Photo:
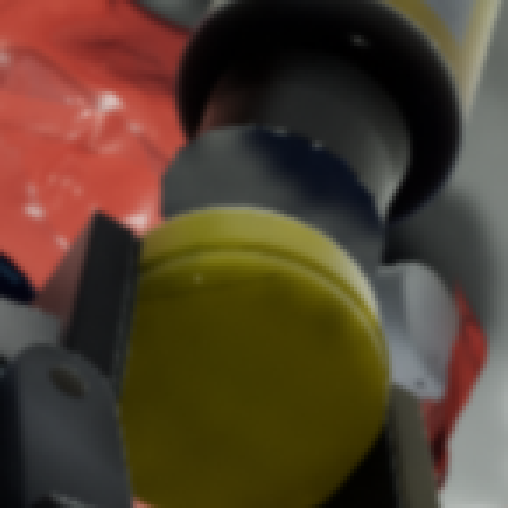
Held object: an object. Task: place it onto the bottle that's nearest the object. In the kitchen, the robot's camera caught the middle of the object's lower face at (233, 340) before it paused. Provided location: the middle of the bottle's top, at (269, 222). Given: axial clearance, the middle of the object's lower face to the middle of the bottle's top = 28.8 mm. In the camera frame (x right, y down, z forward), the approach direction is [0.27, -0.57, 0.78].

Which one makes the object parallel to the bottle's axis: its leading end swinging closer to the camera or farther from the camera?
closer

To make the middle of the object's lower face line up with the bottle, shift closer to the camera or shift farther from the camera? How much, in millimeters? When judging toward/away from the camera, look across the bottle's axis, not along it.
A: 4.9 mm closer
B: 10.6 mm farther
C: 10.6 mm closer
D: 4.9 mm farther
D

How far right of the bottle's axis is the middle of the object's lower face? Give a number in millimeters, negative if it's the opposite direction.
+1.7

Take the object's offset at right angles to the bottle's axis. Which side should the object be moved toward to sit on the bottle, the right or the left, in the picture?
left

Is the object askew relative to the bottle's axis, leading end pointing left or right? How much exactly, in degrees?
10.6° left

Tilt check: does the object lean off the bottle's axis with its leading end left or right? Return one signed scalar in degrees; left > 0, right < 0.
+10.6

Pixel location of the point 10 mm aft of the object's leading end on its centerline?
(231, 381)

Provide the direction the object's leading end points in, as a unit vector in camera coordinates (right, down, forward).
[0.00, -0.37, 0.93]

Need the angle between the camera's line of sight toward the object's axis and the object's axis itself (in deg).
31.7

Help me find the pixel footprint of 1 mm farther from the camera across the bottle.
4.8

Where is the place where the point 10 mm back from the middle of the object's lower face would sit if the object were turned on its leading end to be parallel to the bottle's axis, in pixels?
(210, 394)

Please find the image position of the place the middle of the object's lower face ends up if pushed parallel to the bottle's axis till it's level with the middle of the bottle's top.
(289, 204)
